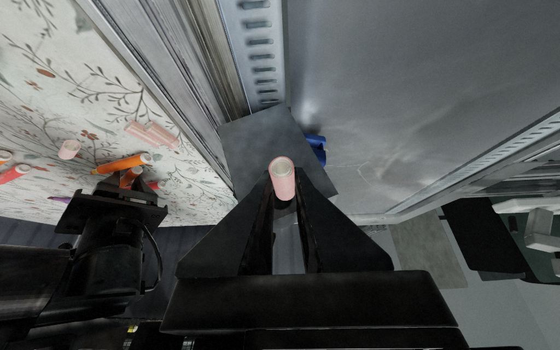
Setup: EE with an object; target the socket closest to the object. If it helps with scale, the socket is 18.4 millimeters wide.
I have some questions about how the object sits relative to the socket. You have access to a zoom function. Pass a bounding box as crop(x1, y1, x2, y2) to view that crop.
crop(250, 130, 350, 230)
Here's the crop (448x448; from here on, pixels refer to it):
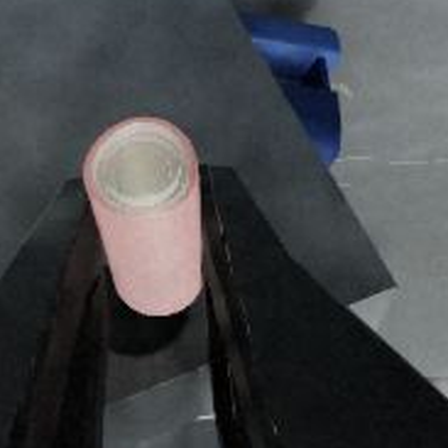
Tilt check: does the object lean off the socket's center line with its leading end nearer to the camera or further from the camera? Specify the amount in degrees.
1.3 degrees nearer
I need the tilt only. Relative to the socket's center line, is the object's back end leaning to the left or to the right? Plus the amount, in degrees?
1.0 degrees right
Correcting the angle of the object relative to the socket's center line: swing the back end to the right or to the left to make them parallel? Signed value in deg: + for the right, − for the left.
-1.0
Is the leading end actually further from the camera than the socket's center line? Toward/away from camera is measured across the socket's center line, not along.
Yes
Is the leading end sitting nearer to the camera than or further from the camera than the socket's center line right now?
Further
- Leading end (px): [158, 273]
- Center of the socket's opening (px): [136, 303]
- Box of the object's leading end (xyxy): [113, 233, 203, 316]
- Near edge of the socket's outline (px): [148, 354]
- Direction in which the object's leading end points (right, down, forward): [0.09, 0.48, 0.87]
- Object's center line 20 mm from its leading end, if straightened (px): [148, 221]
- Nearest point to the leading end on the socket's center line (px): [132, 291]
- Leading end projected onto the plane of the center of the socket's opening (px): [161, 286]
